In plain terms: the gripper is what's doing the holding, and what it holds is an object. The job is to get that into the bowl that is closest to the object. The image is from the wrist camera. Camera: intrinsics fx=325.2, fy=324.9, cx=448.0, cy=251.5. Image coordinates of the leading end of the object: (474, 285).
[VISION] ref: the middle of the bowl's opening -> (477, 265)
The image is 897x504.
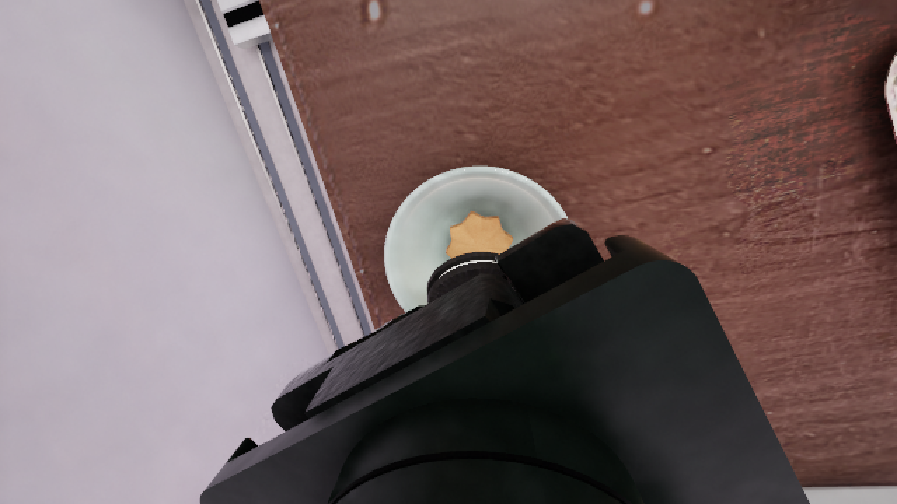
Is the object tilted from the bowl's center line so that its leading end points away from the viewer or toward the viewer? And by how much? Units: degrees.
Toward, 23°

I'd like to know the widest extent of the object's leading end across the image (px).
95 px

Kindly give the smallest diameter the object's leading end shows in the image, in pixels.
63 px

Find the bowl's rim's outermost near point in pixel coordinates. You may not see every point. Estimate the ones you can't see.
(484, 172)

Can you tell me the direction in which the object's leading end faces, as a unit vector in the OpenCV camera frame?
[-0.10, -0.67, 0.74]

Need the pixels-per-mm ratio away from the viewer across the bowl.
1.7

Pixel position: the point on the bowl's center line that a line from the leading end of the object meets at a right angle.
(476, 284)

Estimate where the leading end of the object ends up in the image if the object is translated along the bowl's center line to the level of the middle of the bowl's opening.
(475, 266)

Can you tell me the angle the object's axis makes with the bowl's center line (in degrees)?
26°
